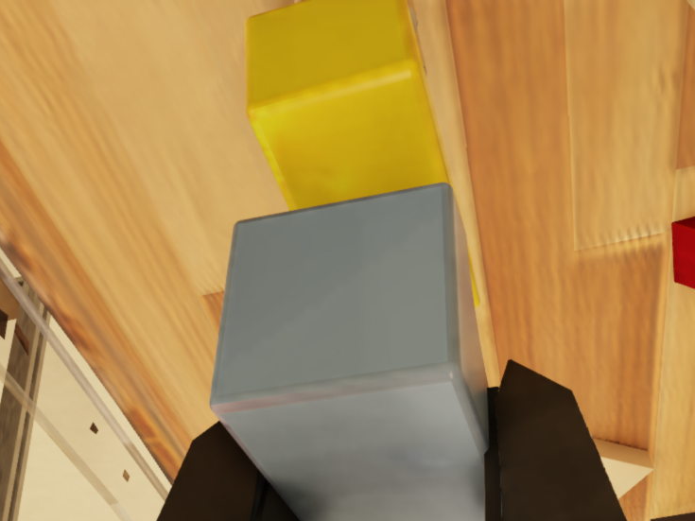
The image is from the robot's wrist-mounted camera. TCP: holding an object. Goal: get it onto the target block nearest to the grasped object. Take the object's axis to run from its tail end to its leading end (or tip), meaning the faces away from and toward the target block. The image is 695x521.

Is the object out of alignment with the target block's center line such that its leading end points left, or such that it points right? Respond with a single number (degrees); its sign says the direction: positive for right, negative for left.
6.7
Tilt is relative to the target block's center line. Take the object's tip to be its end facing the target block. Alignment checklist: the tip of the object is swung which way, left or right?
right
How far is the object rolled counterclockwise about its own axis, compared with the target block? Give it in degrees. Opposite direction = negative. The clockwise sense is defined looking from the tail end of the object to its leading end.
1.2
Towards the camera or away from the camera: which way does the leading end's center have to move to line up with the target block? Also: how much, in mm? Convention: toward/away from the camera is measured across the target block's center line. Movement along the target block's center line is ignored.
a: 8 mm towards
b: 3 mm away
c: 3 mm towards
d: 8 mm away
d
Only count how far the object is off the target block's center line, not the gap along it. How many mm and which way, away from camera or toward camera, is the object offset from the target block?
8 mm toward the camera.
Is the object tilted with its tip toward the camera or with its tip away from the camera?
It's tilted 3.4° with its tip toward the camera.
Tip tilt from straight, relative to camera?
3.4° toward the camera.
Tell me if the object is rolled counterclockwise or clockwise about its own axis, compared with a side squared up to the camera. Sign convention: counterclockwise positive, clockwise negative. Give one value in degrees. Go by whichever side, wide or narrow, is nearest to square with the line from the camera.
14.6
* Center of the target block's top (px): (378, 224)
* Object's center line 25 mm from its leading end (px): (397, 479)
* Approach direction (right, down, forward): [-0.11, -0.77, 0.62]
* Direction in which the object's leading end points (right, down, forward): [0.00, -0.82, 0.57]
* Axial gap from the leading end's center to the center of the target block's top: 33 mm
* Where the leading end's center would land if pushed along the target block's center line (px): (376, 192)
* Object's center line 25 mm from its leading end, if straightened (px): (417, 472)
